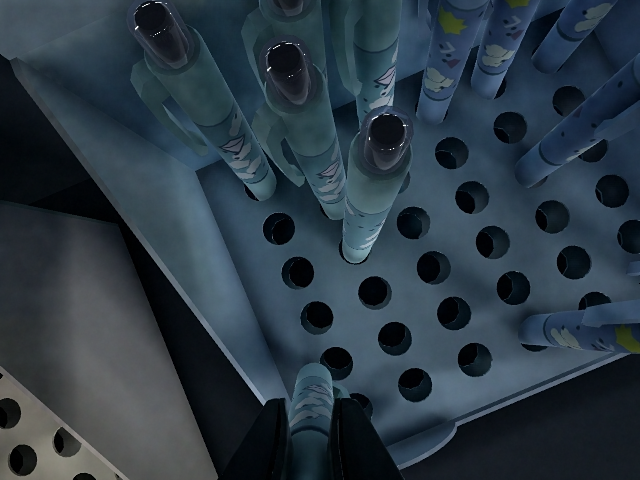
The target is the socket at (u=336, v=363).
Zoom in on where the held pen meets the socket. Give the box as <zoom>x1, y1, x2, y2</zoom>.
<zoom>250, 300, 390, 440</zoom>
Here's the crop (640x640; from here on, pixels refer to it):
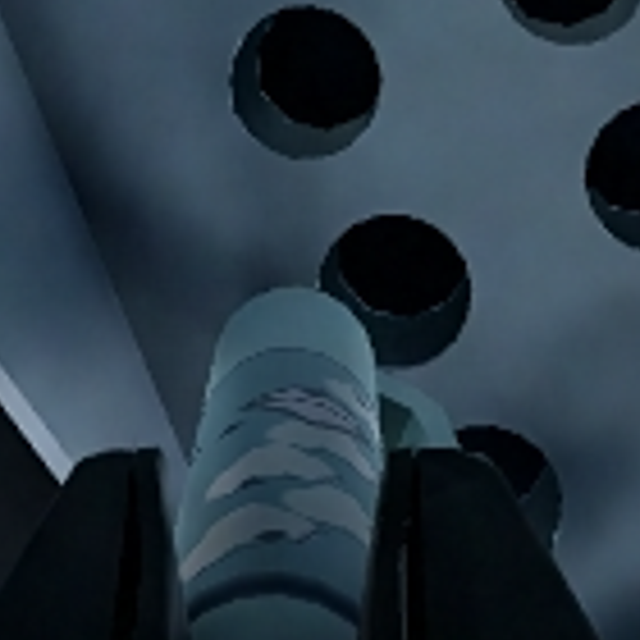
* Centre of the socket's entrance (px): (393, 292)
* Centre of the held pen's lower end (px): (295, 337)
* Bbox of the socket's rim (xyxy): [317, 214, 470, 368]
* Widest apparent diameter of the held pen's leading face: 113 px
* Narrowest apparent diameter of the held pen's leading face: 108 px
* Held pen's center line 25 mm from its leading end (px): (291, 402)
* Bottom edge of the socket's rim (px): (394, 371)
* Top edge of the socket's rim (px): (393, 213)
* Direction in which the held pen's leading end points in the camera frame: [0.00, 0.07, 1.00]
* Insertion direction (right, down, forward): [0.08, 0.05, 1.00]
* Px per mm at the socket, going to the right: 13.2
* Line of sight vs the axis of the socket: 10°
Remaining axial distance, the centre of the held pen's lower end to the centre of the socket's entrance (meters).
Unclear when looking along the axis: roughly 0.0000 to 0.0180 m. A look from the side would settle it.
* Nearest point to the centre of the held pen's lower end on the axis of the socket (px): (393, 294)
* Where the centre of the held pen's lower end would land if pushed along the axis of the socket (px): (297, 334)
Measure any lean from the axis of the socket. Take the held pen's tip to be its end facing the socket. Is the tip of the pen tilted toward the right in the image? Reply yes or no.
no
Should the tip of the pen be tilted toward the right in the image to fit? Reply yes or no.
yes
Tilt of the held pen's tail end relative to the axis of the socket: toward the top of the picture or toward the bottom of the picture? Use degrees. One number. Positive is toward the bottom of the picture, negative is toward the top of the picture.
-1
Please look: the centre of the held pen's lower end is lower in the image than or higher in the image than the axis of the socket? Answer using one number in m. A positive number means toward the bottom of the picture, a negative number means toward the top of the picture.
0.0033
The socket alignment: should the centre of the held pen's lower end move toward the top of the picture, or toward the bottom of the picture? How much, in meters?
0.0033 m up
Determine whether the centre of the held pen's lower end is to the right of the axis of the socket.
No
